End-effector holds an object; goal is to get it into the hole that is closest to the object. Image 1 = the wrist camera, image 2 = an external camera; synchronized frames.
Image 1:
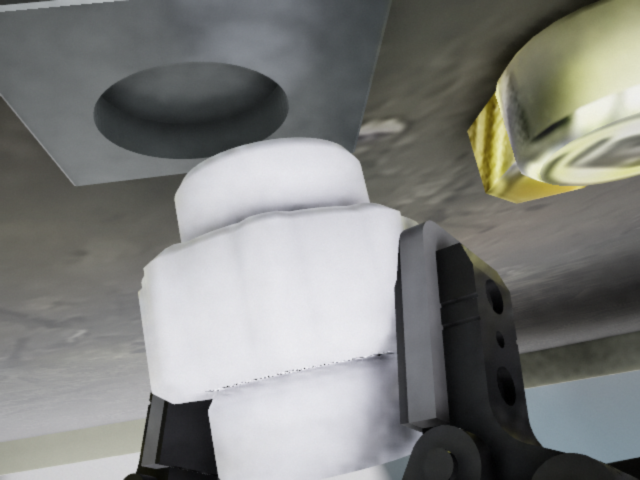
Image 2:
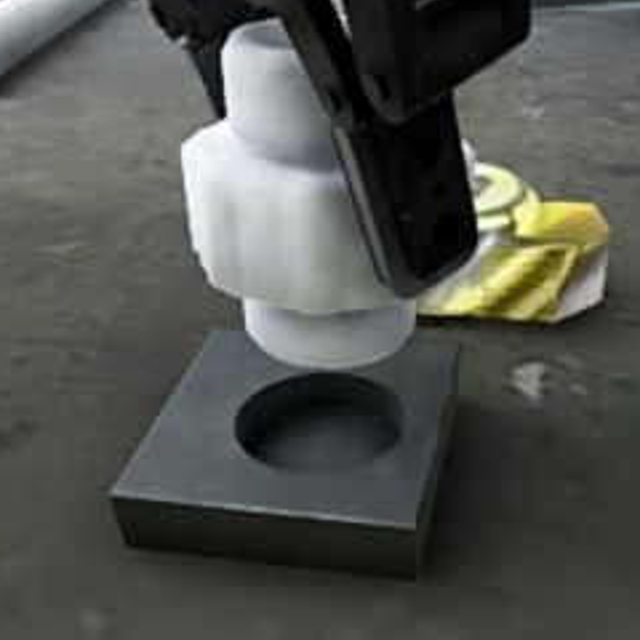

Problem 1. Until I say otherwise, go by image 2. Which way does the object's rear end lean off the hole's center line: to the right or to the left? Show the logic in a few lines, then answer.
Leading end at (330,330)
30 mm back along its center line: (328,210)
If it were straight, that would be at (322,212)
The difference has a component of 6.1 px to the right
At about 4.3 px/mm, that's 6.1 / 4.3 = 1.4 mm
Its rear end leans asin(1.4 / 30) = 3° that way, so its leading end points to the left
=> Right
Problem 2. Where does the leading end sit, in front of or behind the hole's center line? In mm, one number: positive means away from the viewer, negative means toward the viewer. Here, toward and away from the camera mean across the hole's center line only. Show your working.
Image 2: leading end at (330,330), hole at (319,419)
Image 1: leading end at (267,176), hole at (194,117)
Let g be the gap along the axis, d the offset away from image 2's camera, and s the offset to the right in image 2
s ≈ 4.5 mm
In image 2 it looks 22.1 mm out along the axis: 0.83 g + 0.56 d - 0.01 s = 22.1
In image 1 it looks 15.0 mm across the axis (right is positive): 0.94 d + 0.35 s = 15.0
Solving: g = 17.0 mm, d = 14.3 mm
=> 14.3
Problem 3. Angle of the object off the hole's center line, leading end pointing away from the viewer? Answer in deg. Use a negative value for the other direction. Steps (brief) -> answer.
If it were straight, the object would be seen about 61° from end-on
It's seen about 64° from end-on
Its rear end leans 64 - 61 = 3° away from the viewer, so its leading end points toward the viewer
=> -3
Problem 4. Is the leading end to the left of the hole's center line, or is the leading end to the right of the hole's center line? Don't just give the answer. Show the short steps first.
Leading end at (330,330), hole at (319,419)
Gap along the axis ≈ 17.0 mm
Pushed straight in, it lands at (334,387)
Its miss has a component of 16.9 px to the right
Scale that way ≈ 3.76 px/mm
Offset = 16.9 / 3.76 = 4.5 mm
=> Right
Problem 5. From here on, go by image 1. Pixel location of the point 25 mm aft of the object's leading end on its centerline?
(288,280)
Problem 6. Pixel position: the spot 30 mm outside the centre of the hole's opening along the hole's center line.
(207,237)
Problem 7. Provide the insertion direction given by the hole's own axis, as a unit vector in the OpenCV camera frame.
[-0.16, -0.94, 0.29]
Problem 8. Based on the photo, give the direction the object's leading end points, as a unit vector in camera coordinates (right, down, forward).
[-0.21, -0.95, 0.25]
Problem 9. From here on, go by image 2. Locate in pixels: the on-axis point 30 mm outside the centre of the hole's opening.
(310,312)
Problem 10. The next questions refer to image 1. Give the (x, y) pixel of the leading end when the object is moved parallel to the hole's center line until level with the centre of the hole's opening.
(257,110)
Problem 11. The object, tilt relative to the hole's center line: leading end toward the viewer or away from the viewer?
Toward
